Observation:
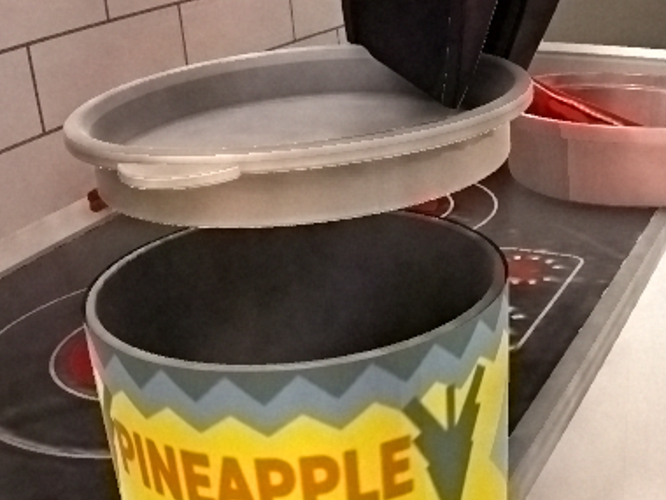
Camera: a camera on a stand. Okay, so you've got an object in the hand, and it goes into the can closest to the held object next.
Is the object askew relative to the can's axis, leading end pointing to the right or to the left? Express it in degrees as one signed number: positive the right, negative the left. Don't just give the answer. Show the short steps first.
Leading end at x=302, y=155
10 mm back along its center line: x=295, y=86
If it were straight, that would be at x=296, y=86
The difference has a component of 1.1 px to the left
At about 7.29 px/mm, that's 1.1 / 7.29 = 0.2 mm
Its back end leans asin(0.2 / 10) = 1° that way, so its leading end points to the right
=> 1

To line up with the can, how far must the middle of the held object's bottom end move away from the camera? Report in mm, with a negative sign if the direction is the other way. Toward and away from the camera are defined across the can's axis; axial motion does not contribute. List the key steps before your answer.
Leading end at x=302, y=155, can at x=293, y=272
Gap along the axis ≈ 17.6 mm
Pushed straight in, it lands at x=312, y=270
Its miss has a component of 0.7 px nearer to the camera
Scale that way ≈ 2.48 px/mm
Offset = 0.7 / 2.48 = 0.3 mm
=> 0.3

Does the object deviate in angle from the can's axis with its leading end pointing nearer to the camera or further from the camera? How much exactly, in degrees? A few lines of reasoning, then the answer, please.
Leading end at x=302, y=155
10 mm back along its center line: x=295, y=86
If it were straight, that would be at x=296, y=86
The difference has a component of 0.3 px nearer to the camera
At about 1.33 px/mm, that's 0.3 / 1.33 = 0.2 mm
Its back end leans asin(0.2 / 10) = 1° that way, so its leading end points further from the camera
=> Further, 1 degree

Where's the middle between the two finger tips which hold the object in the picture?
x=427, y=71

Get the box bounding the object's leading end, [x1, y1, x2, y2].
[97, 105, 509, 229]

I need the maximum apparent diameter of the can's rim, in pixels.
398 px

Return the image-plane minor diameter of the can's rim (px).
151 px

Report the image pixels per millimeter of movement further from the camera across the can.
2.5

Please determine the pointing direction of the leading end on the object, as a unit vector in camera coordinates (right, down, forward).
[0.08, 0.86, 0.50]
